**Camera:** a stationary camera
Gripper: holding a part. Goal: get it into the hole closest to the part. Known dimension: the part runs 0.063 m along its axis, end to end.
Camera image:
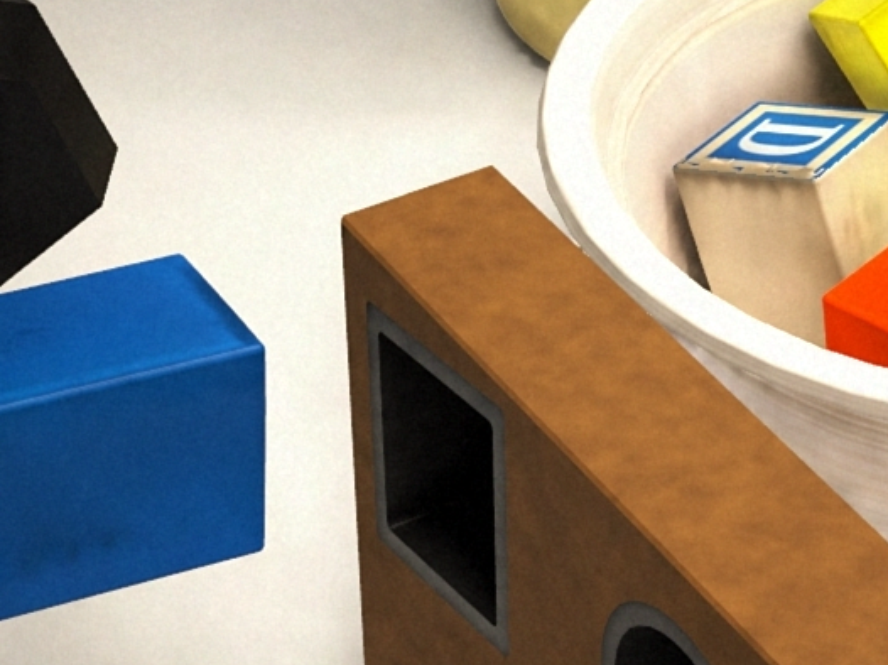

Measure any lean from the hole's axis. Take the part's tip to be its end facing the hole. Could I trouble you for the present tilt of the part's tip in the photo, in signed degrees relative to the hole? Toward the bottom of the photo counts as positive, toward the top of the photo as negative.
+6°
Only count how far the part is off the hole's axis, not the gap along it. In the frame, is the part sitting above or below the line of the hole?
Above
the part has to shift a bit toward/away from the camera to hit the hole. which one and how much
away, 4.9 mm
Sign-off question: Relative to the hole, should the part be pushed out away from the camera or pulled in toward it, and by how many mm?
Out away from the camera, 4.9 mm
